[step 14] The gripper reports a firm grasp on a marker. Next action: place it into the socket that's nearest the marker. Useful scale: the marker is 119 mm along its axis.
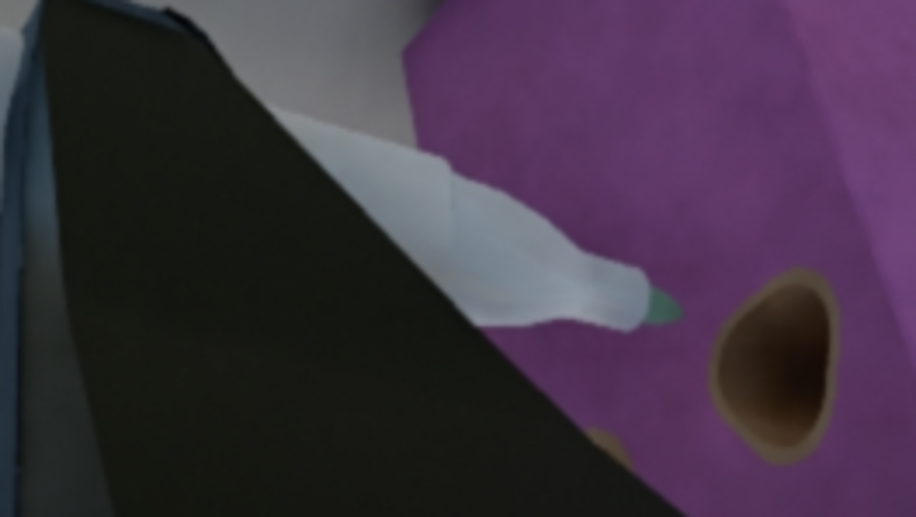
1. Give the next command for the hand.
Move the marker 2 mm down in the image and 4 mm toward the camera. Then guide it straight in.
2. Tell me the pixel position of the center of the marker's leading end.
[679, 313]
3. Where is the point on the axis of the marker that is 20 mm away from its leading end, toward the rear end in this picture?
[472, 256]
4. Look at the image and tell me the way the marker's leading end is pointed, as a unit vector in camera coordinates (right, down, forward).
[0.89, 0.30, 0.35]
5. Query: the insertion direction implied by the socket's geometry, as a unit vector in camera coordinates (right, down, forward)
[0.89, 0.30, 0.35]
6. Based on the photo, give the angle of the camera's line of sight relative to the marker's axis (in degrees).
52°
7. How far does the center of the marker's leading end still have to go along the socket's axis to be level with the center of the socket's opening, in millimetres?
7 mm
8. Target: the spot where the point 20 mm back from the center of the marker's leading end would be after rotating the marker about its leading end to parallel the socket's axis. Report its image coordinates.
[473, 254]
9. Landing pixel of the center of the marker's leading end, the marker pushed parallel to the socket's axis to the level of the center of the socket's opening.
[751, 334]
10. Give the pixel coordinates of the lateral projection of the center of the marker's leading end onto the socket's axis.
[703, 344]
